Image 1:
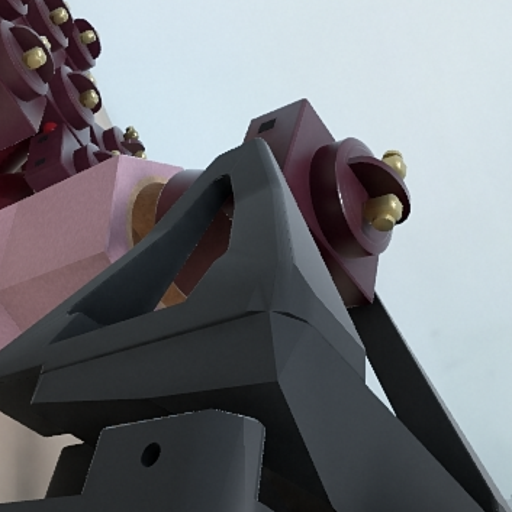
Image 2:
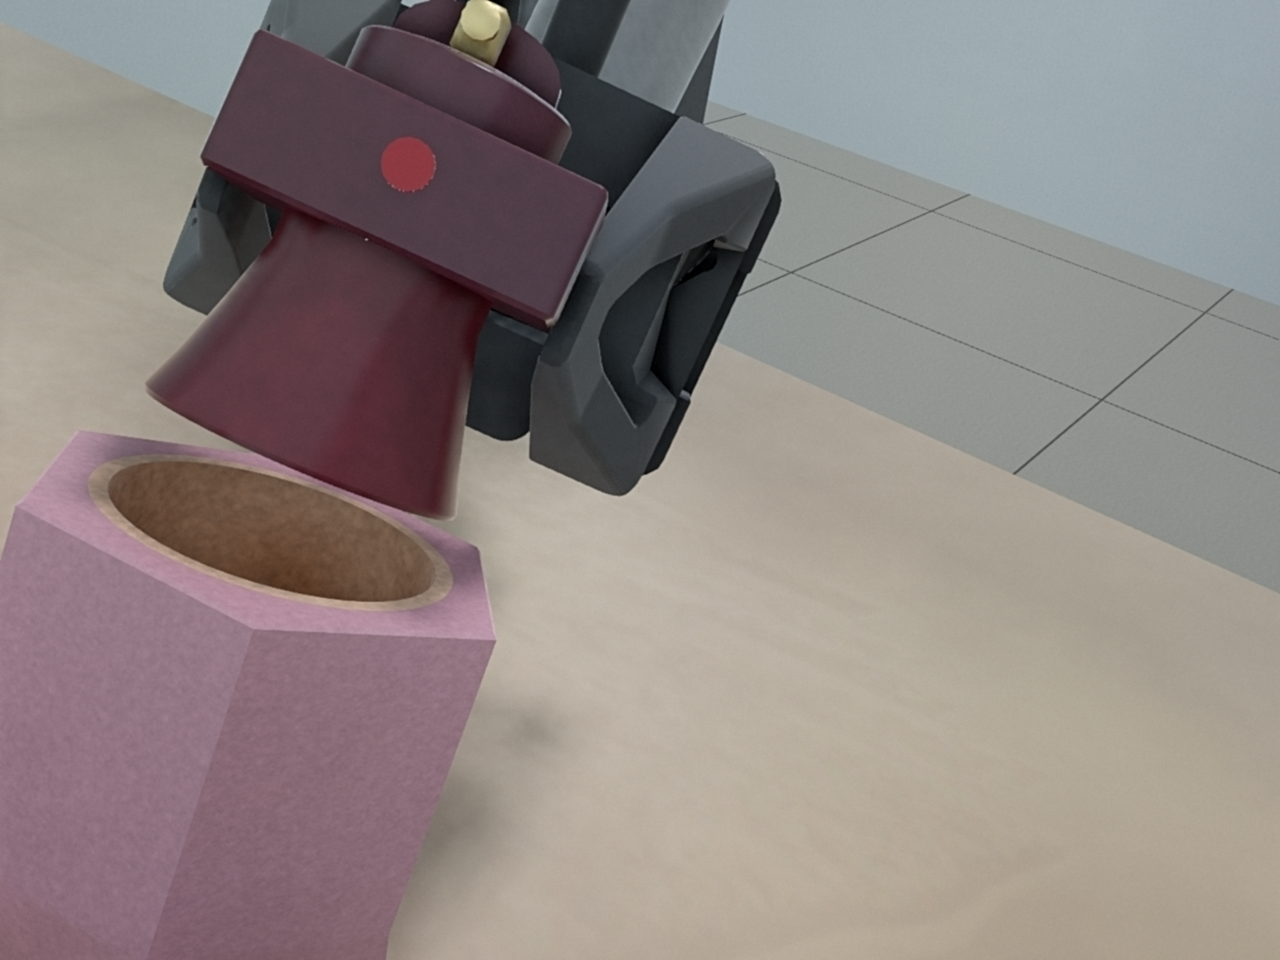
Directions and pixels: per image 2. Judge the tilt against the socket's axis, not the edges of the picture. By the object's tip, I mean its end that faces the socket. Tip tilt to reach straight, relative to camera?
10° away from the camera.

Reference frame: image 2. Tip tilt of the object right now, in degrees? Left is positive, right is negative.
+6°

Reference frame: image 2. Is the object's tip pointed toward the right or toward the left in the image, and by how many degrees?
Toward the left, 6°

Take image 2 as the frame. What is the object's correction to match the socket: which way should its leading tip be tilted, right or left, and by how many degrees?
Right, 6 degrees
